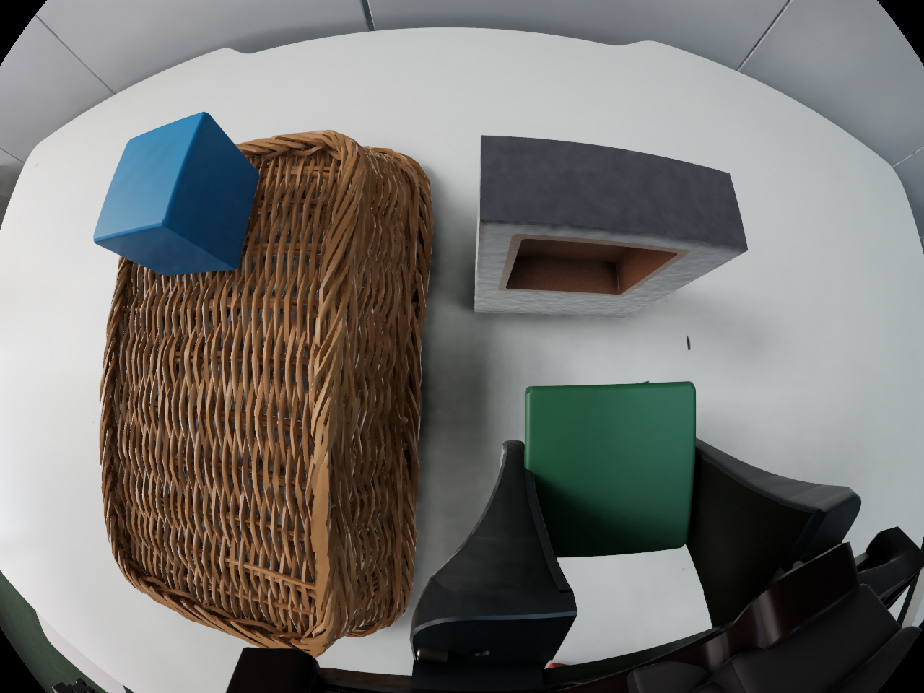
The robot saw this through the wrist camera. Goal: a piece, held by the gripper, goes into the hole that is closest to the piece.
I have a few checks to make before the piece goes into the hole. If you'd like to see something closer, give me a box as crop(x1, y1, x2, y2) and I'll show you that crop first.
crop(410, 160, 840, 590)
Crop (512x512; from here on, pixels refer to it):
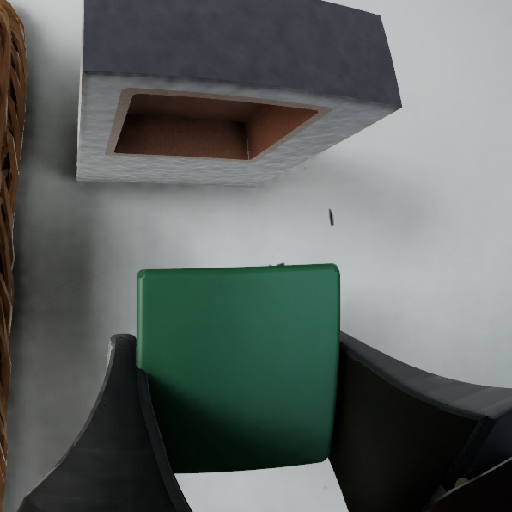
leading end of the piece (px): (224, 269)
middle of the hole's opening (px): (205, 133)
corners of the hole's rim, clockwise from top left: (133, 93), (320, 110), (250, 160), (113, 153)
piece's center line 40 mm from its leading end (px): (221, 408)
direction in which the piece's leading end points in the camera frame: [0.00, -0.99, 0.13]
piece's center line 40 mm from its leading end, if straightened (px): (217, 409)
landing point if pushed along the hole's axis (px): (220, 126)
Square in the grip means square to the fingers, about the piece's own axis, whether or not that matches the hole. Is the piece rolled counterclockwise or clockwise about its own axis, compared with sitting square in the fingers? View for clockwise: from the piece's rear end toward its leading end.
counterclockwise
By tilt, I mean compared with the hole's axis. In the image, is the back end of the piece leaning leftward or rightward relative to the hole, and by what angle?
Rightward, 2°
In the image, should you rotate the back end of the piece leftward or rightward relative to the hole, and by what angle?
Leftward, 2°
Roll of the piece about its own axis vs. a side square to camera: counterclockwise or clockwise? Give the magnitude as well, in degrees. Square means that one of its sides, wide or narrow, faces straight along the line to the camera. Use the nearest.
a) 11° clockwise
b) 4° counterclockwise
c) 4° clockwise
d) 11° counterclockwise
a
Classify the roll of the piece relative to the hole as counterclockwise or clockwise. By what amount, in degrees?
counterclockwise, 9°
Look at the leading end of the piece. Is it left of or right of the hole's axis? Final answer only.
right
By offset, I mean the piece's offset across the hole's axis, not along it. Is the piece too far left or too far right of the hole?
right
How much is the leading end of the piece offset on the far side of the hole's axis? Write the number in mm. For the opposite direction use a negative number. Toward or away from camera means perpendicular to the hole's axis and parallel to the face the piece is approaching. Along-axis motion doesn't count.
-5
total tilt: 2°
